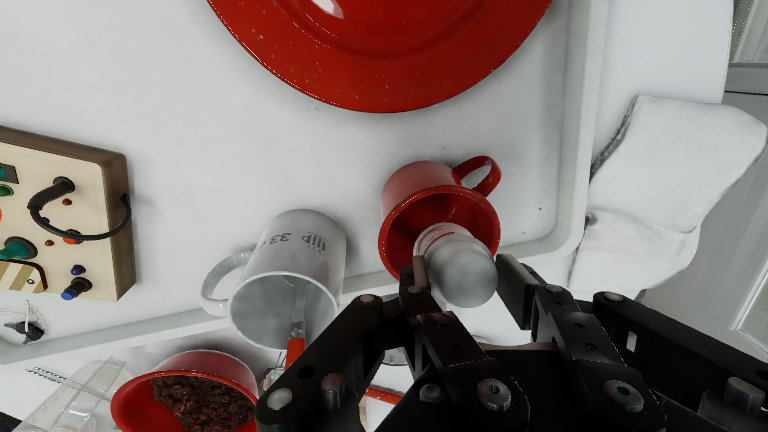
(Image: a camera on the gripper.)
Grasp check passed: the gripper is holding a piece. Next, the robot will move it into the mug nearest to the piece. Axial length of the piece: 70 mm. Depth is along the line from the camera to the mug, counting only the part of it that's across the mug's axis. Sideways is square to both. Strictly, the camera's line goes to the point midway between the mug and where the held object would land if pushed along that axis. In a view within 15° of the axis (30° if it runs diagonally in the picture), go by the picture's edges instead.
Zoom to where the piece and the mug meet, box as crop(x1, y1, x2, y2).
crop(310, 110, 580, 380)
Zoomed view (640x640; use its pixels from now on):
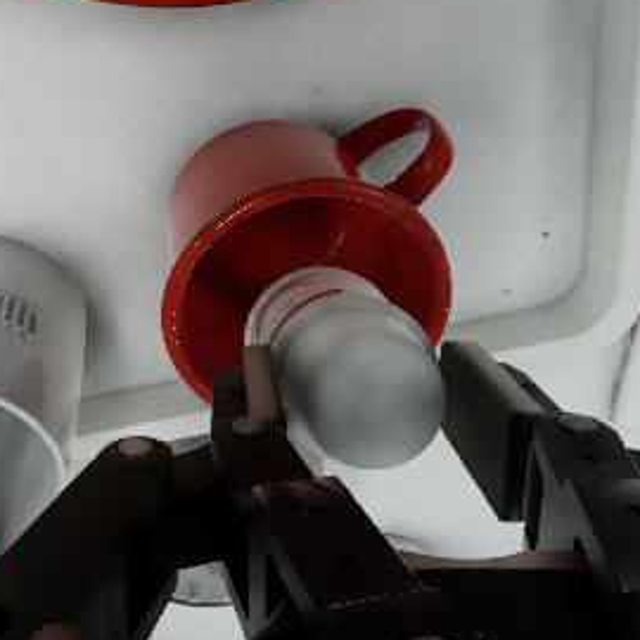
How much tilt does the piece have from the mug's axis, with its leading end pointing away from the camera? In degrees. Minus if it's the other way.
+25
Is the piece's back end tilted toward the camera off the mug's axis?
yes
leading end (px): [321, 342]
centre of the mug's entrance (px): [308, 318]
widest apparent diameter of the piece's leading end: 155 px
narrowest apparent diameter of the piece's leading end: 151 px
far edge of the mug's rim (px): [349, 411]
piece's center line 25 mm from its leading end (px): [336, 359]
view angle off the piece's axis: 13 degrees
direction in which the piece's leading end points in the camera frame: [0.05, -0.04, 1.00]
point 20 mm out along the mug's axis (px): [324, 355]
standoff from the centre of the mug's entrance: 13.9 mm
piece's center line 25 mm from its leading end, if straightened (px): [344, 396]
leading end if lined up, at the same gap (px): [319, 343]
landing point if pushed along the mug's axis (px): [310, 317]
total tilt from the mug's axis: 25 degrees
